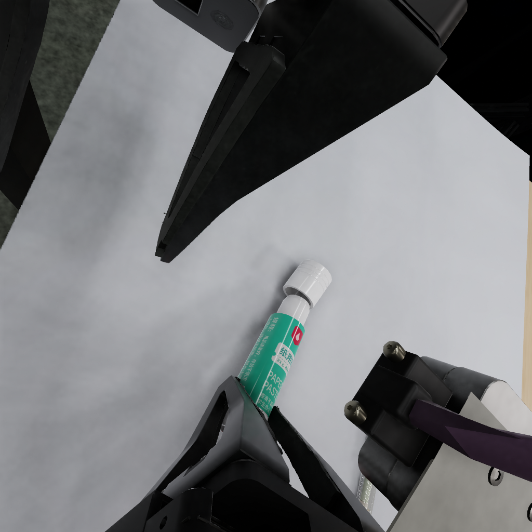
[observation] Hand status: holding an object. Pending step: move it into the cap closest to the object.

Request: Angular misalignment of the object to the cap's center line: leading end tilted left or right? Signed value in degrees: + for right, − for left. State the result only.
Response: -8
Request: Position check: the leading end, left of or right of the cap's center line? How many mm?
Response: Right, 2 mm
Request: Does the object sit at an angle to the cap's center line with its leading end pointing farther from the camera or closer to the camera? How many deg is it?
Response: Farther, 13°
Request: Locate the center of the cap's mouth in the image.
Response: (297, 297)
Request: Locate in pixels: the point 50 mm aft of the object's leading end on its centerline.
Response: (267, 366)
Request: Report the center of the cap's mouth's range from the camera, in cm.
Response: 21.5 cm
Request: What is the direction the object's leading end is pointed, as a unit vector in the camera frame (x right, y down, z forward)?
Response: [0.42, -0.67, 0.61]
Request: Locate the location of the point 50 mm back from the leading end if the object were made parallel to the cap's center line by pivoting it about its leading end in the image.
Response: (253, 363)
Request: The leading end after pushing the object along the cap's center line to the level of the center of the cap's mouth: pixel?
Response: (300, 299)
